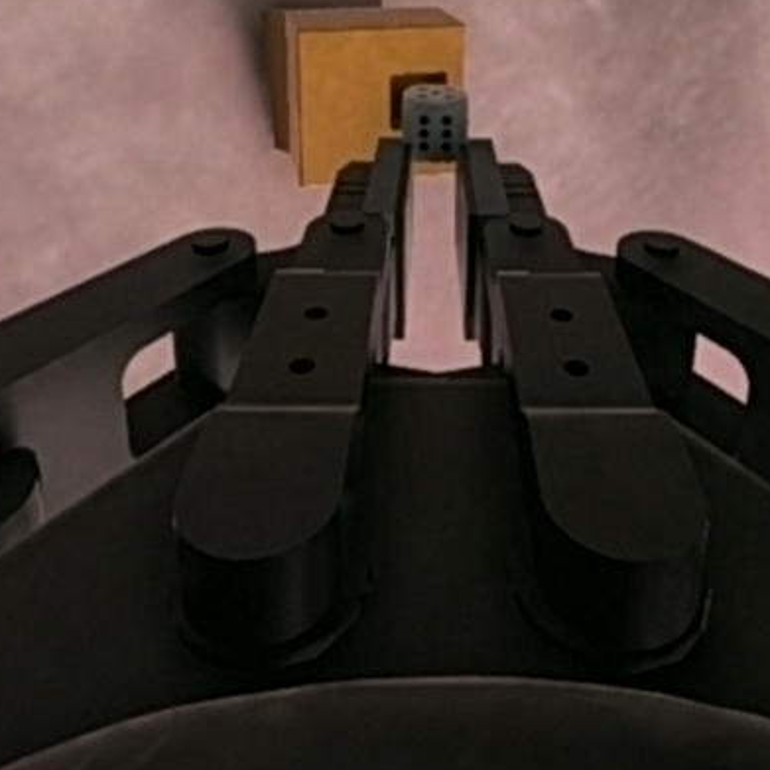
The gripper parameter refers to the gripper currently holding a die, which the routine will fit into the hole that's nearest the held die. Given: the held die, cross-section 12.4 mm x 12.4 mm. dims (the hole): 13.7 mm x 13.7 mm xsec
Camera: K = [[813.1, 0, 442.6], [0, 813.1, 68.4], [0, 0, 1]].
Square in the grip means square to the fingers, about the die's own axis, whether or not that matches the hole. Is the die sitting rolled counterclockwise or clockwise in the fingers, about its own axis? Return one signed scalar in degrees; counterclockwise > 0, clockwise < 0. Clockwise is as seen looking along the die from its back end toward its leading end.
-0.1
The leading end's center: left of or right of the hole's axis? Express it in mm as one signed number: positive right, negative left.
-2.9
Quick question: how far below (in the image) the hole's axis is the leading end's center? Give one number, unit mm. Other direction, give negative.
-5.0
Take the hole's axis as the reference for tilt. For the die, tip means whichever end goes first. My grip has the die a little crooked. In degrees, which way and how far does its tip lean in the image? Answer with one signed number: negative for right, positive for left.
-15.8°
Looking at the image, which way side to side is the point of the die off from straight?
Right
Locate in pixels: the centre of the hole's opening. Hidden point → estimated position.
[418, 101]
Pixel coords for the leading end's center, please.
[435, 113]
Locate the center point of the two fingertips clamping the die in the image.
[434, 198]
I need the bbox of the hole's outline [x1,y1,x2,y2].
[390, 71, 447, 131]
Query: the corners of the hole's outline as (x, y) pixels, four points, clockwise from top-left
[390, 74], [447, 71], [446, 127], [390, 131]
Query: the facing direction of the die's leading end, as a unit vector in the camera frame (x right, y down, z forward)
[-0.01, -0.25, 0.97]
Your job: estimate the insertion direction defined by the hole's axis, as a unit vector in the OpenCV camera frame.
[-0.28, -0.24, 0.93]
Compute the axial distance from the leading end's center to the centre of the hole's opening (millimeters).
24.9 mm
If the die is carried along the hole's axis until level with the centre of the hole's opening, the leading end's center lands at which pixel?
[406, 81]
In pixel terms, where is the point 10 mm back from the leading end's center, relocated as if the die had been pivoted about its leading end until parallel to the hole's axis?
[449, 129]
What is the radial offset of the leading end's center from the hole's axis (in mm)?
5.8 mm
